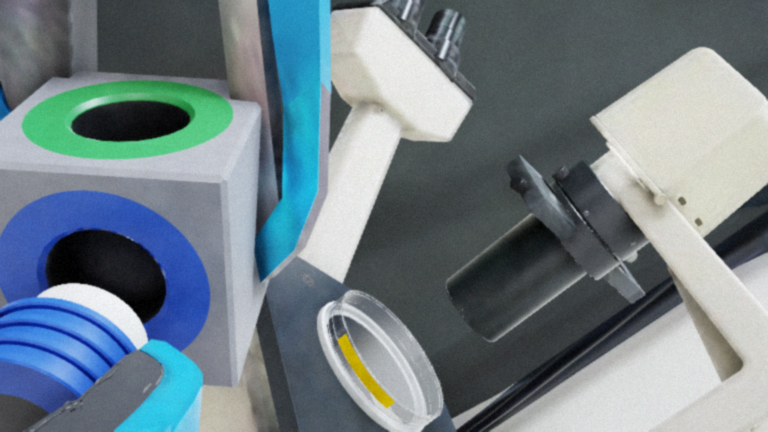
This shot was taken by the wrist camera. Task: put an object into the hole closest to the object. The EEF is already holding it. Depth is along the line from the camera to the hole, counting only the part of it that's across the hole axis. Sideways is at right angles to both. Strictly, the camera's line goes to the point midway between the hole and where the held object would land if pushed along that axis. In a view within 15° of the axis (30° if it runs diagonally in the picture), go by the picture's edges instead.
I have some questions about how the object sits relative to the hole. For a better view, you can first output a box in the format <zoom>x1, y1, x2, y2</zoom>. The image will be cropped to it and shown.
<zoom>0, 112, 320, 432</zoom>
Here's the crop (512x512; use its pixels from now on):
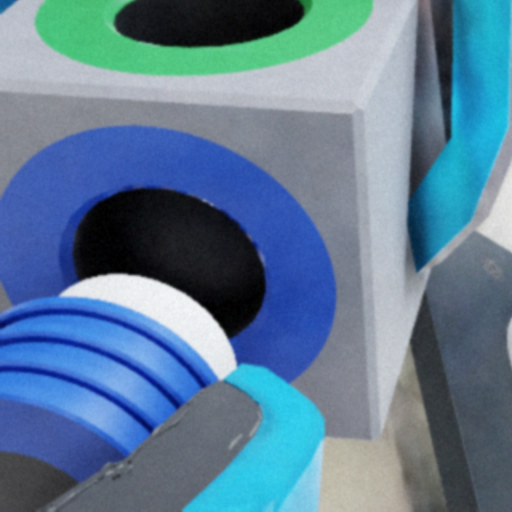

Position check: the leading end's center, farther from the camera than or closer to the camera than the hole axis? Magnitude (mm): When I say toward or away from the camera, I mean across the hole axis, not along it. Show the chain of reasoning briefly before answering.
Leading end at (141, 356), hole at (165, 276)
Gap along the axis ≈ 15.3 mm
Pushed straight in, it lands at (174, 301)
Its miss has a component of 18.5 px farther from the camera
Scale that way ≈ 4.58 px/mm
Offset = 18.5 / 4.58 = 4.0 mm
=> Farther, 4.0 mm

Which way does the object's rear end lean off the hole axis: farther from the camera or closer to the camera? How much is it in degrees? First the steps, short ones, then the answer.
If it were straight, the object would be seen about 44° from end-on
It's seen about 42° from end-on
Its rear end leans 44 - 42 = 2° closer to the camera, so its leading end points farther from the camera
=> Closer, 2°

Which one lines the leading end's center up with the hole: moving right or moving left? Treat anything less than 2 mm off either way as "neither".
Left

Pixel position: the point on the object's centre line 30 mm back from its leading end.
(53, 479)

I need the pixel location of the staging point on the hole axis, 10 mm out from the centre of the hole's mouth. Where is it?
(144, 311)

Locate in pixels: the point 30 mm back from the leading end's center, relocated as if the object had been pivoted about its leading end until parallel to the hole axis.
(64, 489)
